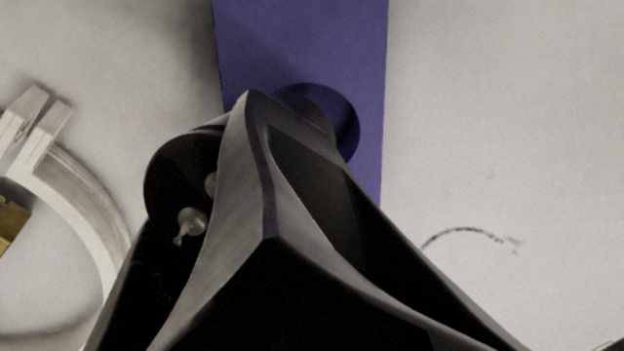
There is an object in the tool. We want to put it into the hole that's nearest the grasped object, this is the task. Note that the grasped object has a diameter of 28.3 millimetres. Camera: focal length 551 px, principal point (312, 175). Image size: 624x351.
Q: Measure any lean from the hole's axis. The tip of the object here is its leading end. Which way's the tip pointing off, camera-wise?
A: Away from the camera.
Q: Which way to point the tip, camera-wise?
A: Toward the camera.
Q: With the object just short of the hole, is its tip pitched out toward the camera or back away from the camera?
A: Back away from the camera
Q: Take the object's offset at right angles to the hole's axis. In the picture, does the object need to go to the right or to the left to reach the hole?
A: It needs to go to the right.
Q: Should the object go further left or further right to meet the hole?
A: right
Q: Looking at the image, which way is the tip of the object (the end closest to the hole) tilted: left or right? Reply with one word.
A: right
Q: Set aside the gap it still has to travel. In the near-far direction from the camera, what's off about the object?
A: It's too near the camera.
